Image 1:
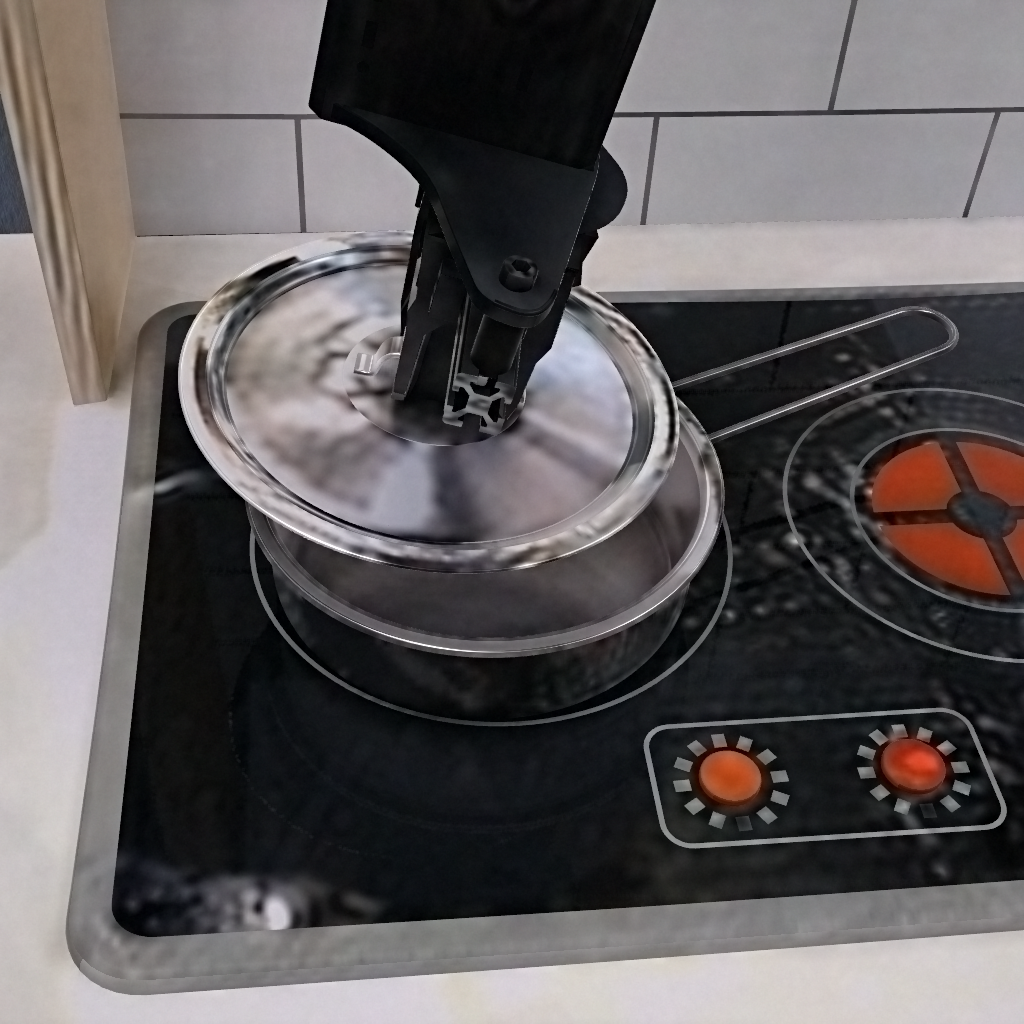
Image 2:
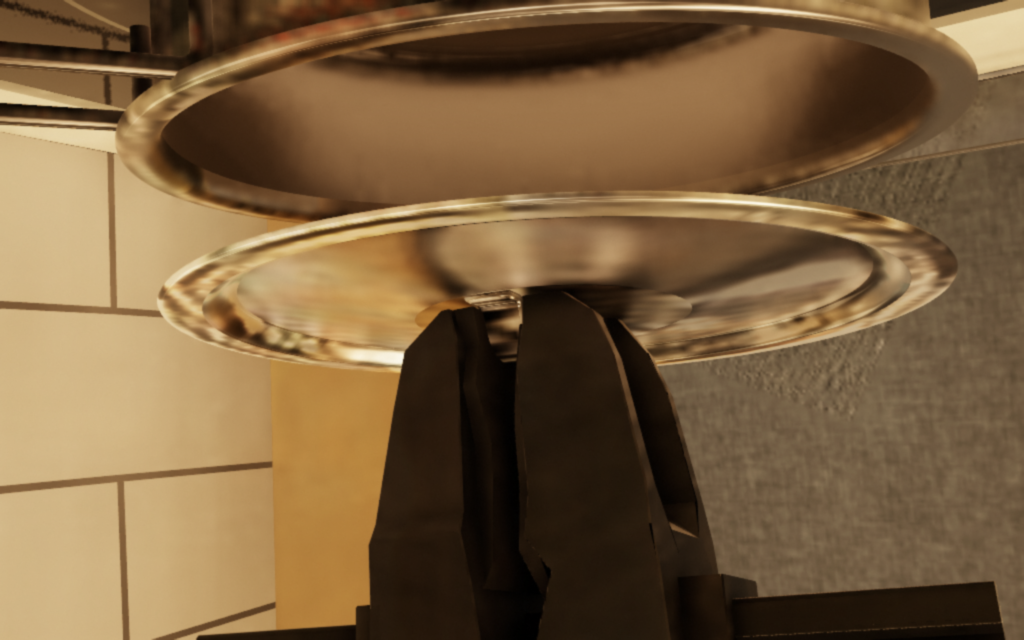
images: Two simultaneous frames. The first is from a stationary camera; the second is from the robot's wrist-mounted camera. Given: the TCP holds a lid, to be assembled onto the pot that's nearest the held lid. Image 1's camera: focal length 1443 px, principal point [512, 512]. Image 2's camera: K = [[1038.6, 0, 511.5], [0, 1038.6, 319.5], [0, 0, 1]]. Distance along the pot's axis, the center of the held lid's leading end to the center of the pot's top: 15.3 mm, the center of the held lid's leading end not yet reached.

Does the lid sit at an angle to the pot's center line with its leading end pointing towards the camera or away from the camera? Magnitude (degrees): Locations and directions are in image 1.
Away, 2°

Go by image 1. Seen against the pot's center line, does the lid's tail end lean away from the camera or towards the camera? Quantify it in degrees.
Towards, 2°

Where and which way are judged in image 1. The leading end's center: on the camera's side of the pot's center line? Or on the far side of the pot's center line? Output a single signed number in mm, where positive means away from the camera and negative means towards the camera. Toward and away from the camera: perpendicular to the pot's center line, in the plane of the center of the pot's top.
5.3

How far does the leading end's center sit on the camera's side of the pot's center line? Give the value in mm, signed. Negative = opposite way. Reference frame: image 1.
-5.3

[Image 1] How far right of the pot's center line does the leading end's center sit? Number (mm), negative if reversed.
-11.2
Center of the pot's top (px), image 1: [485, 468]
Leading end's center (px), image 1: [432, 393]
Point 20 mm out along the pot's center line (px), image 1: [488, 393]
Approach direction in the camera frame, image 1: [-0.04, 0.72, 0.70]
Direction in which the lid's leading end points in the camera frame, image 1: [-0.17, 0.68, 0.71]
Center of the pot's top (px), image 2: [542, 160]
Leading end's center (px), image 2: [552, 294]
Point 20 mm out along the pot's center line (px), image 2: [553, 322]
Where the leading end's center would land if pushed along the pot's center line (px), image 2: [545, 181]
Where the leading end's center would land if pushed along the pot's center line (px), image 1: [432, 450]

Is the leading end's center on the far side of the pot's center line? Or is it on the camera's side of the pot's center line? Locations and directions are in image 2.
Far side
